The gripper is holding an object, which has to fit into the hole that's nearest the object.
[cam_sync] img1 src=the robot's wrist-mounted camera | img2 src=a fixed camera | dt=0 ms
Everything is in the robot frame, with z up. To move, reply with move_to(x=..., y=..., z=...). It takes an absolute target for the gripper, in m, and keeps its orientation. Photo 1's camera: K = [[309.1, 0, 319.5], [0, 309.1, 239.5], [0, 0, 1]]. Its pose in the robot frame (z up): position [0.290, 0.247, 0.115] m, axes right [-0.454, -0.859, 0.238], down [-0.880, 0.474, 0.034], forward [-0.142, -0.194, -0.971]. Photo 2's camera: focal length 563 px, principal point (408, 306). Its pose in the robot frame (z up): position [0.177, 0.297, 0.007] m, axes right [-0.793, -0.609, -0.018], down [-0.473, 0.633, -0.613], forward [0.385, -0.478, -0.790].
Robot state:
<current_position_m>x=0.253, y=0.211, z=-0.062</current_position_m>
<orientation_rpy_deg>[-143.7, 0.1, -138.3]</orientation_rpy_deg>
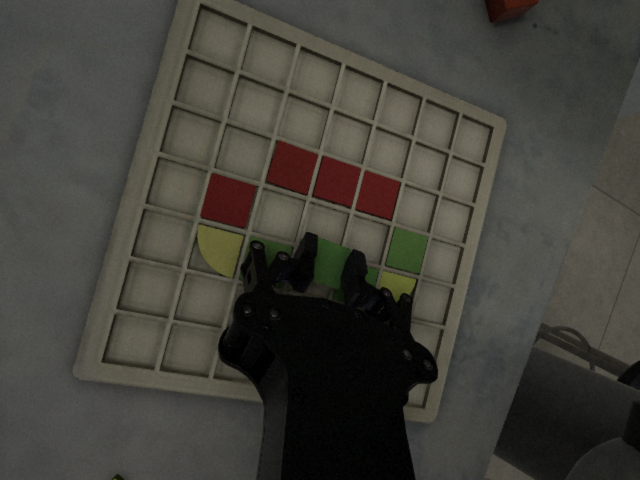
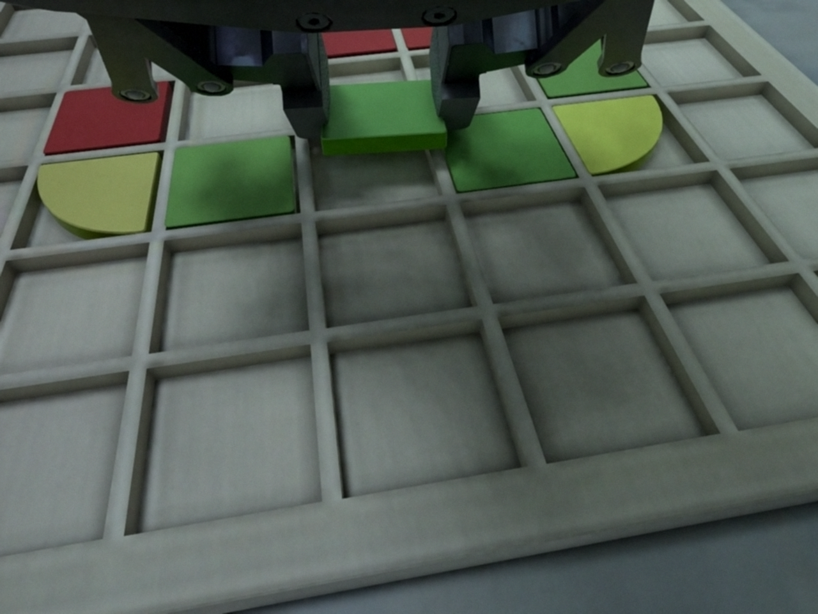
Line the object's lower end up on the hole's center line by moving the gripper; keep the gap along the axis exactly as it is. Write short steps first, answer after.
Now at x=0.253, y=0.211, z=-0.062
Move by x=-0.004, y=0.009, z=0.000
x: 0.253 - 0.004 = 0.249
y: 0.211 + 0.009 = 0.220
z: -0.062 + 0.000 = -0.062
Final answer: move_to(x=0.249, y=0.220, z=-0.062)
